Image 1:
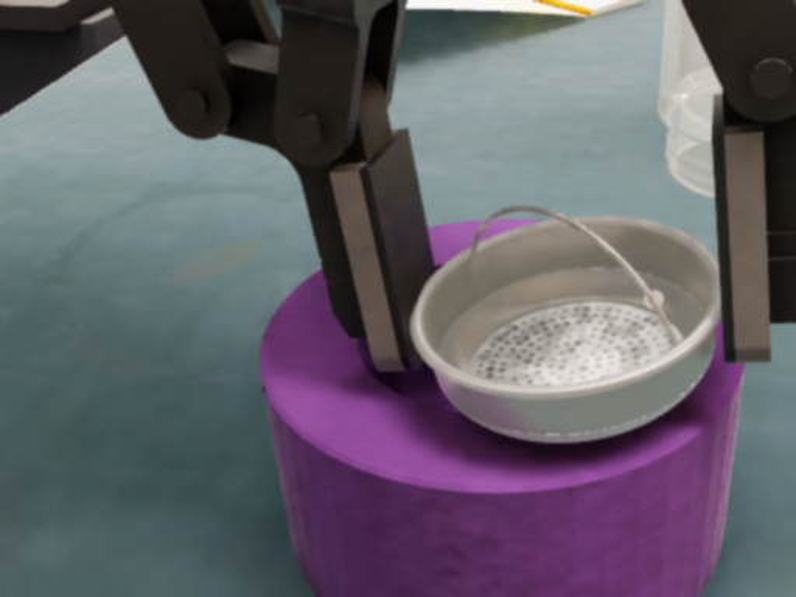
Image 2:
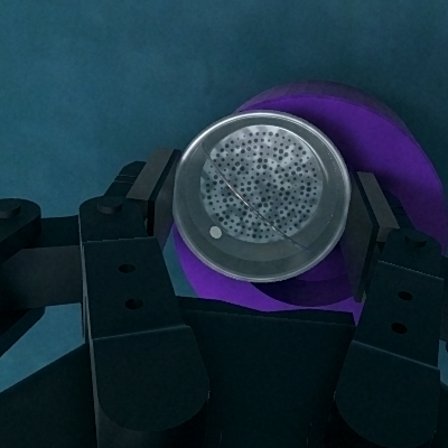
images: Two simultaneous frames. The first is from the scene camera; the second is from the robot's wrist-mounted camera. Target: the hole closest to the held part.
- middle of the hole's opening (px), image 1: (495, 326)
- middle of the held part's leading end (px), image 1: (575, 366)
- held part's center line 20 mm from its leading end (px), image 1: (558, 268)
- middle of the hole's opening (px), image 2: (307, 233)
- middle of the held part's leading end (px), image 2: (261, 185)
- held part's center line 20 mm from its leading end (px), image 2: (262, 205)
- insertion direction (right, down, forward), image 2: [0.08, -0.28, 0.96]
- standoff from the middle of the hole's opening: 2.9 mm
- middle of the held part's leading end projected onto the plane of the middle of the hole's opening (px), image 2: (263, 183)
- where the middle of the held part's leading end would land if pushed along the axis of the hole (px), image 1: (574, 379)
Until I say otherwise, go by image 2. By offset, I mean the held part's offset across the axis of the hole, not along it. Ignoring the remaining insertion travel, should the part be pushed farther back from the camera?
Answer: Yes.
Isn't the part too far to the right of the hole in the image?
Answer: No
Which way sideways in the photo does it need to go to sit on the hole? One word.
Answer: right
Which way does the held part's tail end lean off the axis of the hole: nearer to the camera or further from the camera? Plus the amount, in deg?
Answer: nearer, 4°
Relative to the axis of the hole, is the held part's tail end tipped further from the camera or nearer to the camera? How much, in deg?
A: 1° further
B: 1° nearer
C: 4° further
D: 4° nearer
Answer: D
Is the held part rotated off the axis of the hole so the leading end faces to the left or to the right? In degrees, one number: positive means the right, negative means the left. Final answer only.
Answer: -8
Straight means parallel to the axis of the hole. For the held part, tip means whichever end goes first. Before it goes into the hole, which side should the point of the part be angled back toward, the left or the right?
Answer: It should be angled back toward the right.
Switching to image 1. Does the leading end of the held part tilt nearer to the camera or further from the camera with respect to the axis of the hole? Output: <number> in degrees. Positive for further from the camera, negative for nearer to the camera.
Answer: 1
